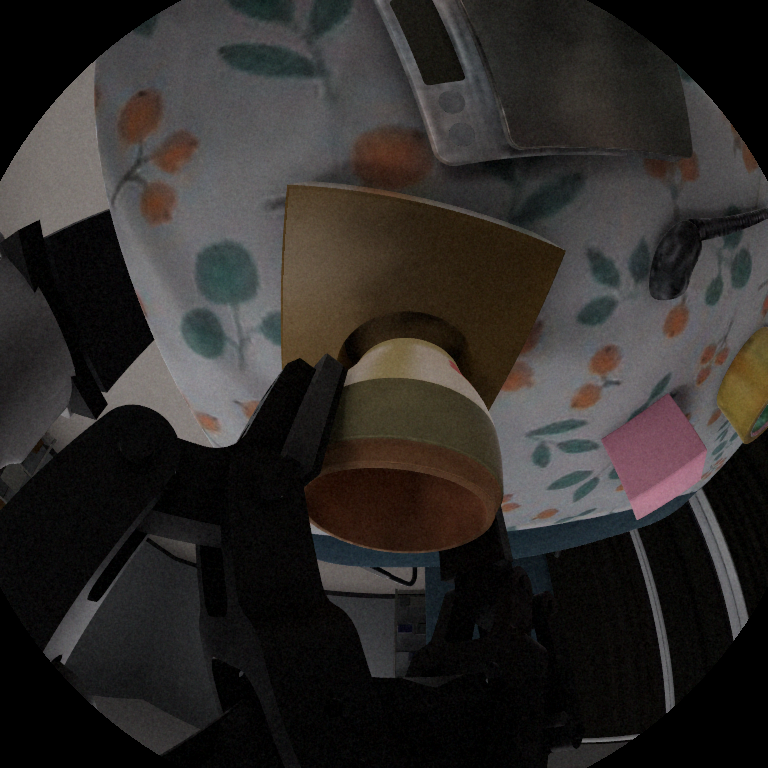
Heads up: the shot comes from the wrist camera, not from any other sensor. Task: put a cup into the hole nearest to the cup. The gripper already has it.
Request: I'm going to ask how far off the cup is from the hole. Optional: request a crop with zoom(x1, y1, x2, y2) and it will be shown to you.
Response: zoom(230, 240, 590, 600)
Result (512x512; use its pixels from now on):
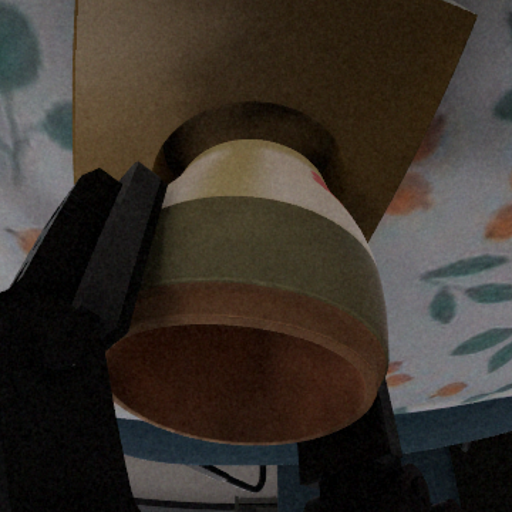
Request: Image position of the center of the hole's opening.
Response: (250, 191)
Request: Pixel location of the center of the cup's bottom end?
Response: (252, 203)
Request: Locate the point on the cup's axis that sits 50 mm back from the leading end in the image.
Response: (234, 372)
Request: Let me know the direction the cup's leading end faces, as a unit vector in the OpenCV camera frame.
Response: [0.12, -0.62, 0.77]
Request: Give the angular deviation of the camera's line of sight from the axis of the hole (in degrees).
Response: 38°
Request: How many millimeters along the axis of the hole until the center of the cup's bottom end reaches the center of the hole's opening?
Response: 7.0 mm
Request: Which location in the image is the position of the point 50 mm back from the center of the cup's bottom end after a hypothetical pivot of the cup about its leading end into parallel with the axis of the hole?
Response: (259, 375)
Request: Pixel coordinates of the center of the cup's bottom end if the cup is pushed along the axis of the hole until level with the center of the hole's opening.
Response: (251, 187)
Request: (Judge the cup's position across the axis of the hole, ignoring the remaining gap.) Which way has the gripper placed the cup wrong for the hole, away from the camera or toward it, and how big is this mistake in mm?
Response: Toward the camera, 1.3 mm.
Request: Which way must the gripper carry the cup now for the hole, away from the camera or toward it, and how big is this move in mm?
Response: Away from the camera, 1.3 mm.
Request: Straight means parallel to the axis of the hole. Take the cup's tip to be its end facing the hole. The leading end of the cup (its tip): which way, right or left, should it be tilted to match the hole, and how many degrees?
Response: Left, 5°
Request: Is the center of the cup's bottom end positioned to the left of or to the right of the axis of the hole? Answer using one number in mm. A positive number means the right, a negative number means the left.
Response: +0.5
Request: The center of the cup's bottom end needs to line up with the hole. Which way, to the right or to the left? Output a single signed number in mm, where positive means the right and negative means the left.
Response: -0.5
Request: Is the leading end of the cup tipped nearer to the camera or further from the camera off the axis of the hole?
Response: further
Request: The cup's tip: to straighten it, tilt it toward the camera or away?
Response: Toward, by 2°.
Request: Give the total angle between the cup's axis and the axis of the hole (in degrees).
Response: 5°
